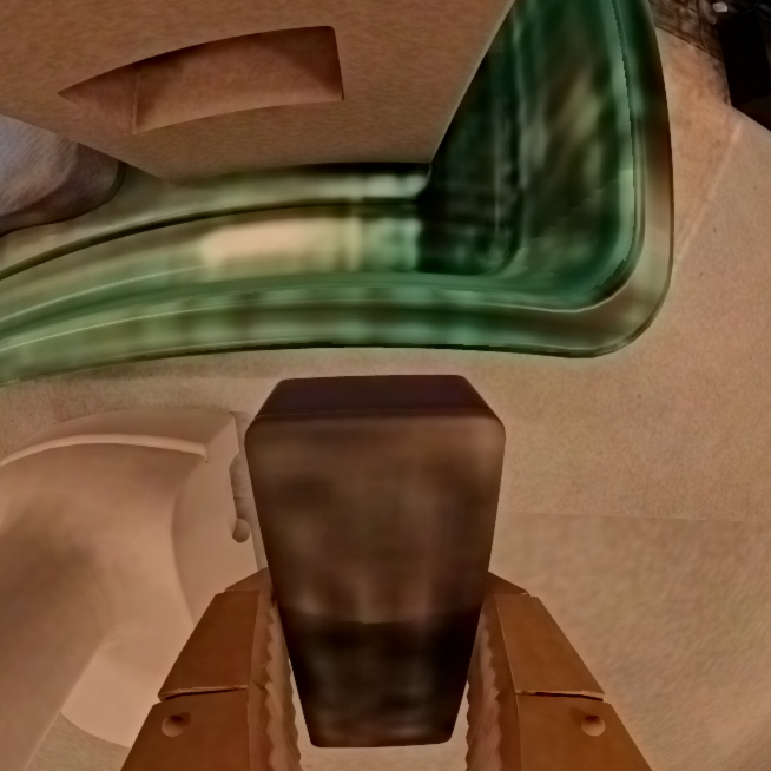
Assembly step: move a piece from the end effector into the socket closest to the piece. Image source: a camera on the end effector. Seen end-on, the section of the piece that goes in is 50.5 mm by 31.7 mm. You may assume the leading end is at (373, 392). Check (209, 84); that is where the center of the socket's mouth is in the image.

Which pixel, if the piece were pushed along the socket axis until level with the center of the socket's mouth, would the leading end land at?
(372, 86)
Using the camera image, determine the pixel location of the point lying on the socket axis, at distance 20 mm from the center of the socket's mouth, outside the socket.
(205, 169)
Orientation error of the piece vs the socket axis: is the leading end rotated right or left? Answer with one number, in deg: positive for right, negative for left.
-2
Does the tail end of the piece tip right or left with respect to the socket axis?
right
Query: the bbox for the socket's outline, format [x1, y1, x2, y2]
[55, 25, 344, 134]
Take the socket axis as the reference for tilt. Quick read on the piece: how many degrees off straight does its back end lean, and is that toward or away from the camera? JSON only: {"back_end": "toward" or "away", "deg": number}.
{"back_end": "away", "deg": 4}
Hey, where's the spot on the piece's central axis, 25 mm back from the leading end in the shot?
(375, 494)
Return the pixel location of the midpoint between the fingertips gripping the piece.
(376, 591)
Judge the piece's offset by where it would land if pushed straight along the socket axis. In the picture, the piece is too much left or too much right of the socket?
Too much right
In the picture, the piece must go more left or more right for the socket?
More left
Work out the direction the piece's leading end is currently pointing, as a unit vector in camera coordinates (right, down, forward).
[-0.02, -0.86, -0.51]
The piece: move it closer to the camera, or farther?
Closer
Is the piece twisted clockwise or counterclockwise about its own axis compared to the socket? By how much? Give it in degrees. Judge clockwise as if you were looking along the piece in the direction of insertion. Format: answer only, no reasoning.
clockwise, 1 deg
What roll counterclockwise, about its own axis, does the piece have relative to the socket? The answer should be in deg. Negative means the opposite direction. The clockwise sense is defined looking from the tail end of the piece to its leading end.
-1
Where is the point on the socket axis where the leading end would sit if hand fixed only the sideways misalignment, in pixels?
(216, 406)
